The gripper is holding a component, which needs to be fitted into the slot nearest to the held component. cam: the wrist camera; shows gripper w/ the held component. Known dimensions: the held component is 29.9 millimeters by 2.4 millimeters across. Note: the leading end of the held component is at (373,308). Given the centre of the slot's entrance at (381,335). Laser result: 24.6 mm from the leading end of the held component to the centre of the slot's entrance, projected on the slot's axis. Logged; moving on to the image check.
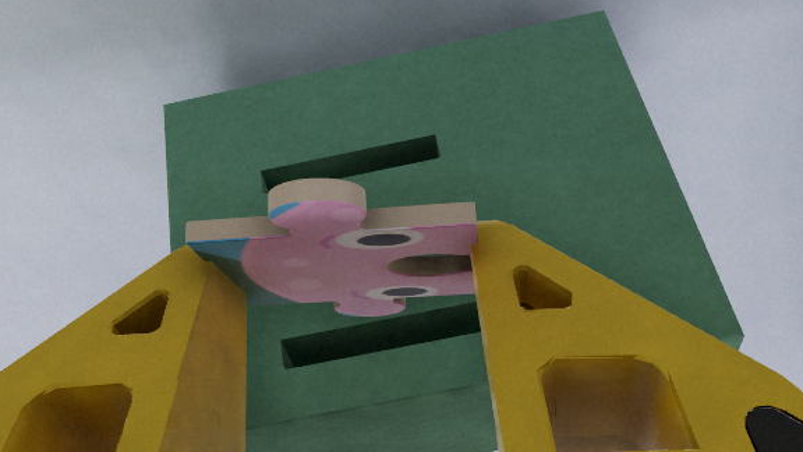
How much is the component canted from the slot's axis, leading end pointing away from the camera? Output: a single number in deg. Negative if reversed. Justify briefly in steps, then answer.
Leading end at (373,308)
50 mm back along its center line: (310,193)
If it were straight, that would be at (310,97)
The difference has a component of 85.8 px closer to the camera
At about 8.64 px/mm, that's 85.8 / 8.64 = 9.9 mm
Its back end leans asin(9.9 / 50) = 11° that way, so its leading end points farther from the camera
Final answer: 11

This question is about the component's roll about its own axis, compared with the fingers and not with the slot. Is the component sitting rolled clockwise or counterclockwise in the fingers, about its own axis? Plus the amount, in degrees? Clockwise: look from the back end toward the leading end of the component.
1° clockwise

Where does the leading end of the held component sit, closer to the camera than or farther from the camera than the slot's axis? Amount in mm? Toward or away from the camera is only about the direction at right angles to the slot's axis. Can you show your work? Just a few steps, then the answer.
Leading end at (373,308), slot at (381,335)
Gap along the axis ≈ 24.6 mm
Pushed straight in, it lands at (393,373)
Its miss has a component of 40.2 px closer to the camera
Scale that way ≈ 6.16 px/mm
Offset = 40.2 / 6.16 = 6.5 mm
Final answer: 6.5 mm closer

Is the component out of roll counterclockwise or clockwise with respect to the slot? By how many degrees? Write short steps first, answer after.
Across its leading end, its midline runs from (348,309) to (398,306)
Matched to the slot, that would run from (349,313) to (398,302)
So it's rolled about 9° clockwise
Final answer: 9° clockwise

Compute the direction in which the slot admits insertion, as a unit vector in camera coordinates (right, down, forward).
[0.19, 0.61, 0.77]

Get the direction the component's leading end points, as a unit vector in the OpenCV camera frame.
[0.19, 0.44, 0.88]

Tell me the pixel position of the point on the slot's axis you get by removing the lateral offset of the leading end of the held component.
(360,266)
